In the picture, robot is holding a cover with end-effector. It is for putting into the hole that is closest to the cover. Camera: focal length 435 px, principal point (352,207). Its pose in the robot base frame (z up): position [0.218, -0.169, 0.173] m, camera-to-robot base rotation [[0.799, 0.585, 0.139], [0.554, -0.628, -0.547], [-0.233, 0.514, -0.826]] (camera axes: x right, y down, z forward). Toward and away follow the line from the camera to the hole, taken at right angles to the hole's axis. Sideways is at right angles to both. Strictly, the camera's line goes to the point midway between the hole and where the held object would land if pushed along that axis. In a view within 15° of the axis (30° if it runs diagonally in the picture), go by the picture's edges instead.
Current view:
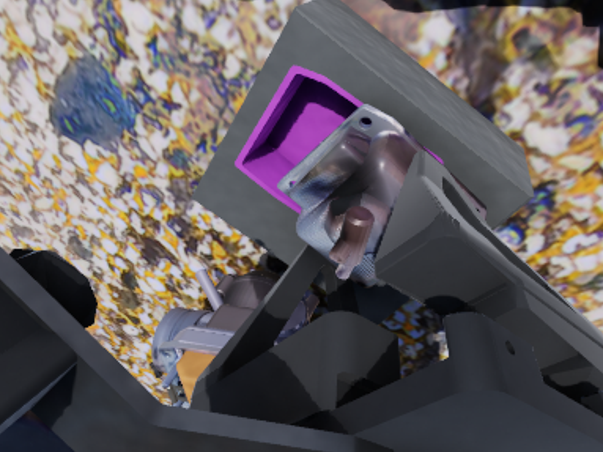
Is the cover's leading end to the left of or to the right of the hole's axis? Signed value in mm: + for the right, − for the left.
24
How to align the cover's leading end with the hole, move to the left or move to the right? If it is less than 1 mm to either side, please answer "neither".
Left
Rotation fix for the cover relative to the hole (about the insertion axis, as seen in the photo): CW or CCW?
CCW
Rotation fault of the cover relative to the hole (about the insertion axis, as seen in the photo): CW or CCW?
CW
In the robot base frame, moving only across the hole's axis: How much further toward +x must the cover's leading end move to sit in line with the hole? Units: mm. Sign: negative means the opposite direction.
-23
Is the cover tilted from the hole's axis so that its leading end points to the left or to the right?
Left
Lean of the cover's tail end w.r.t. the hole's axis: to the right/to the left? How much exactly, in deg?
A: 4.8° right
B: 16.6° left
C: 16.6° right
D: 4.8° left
A
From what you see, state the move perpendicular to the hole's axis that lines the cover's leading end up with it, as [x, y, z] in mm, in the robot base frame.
[-22.7, -8.0, 0.0]
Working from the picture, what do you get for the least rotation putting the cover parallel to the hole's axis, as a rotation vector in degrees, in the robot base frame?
[0, -5, 0]
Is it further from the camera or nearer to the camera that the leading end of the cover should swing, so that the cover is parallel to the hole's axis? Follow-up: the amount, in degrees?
1.5° further
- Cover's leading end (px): (381,195)
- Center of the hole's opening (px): (333,166)
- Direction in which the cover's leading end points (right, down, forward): [0.17, -0.57, 0.81]
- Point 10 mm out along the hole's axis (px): (327,176)
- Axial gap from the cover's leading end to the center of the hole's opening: 9 mm
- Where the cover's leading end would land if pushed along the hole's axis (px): (385,184)
